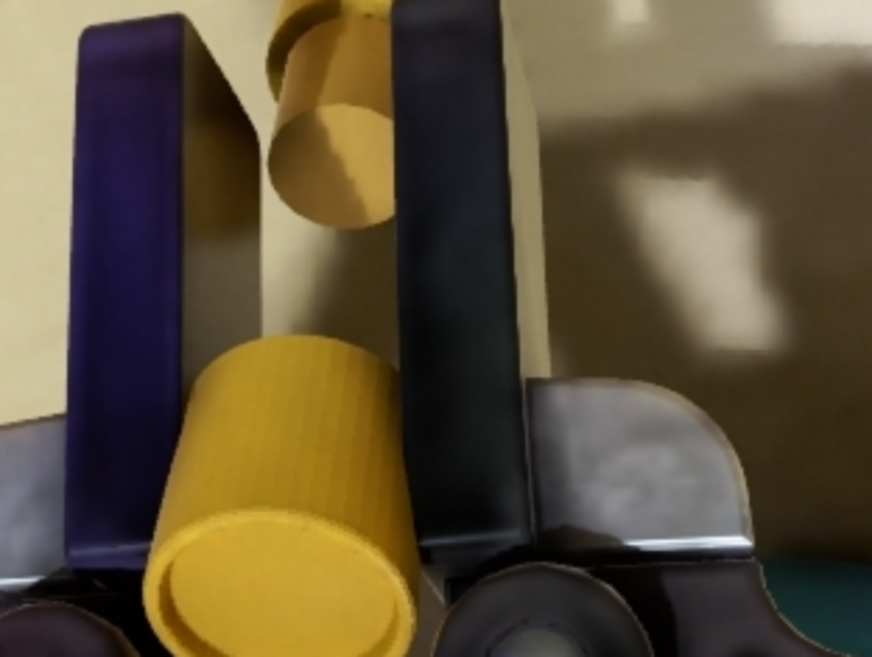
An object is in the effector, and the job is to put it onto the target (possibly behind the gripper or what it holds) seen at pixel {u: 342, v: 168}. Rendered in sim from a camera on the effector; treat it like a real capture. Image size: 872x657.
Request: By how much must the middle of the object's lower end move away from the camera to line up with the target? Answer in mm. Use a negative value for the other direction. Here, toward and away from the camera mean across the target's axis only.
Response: 2.4
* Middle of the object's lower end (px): x=308, y=426
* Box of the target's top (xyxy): [267, 104, 418, 228]
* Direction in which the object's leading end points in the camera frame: [0.13, -0.59, 0.80]
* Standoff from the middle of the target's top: 30.9 mm
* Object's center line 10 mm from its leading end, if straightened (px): x=290, y=546
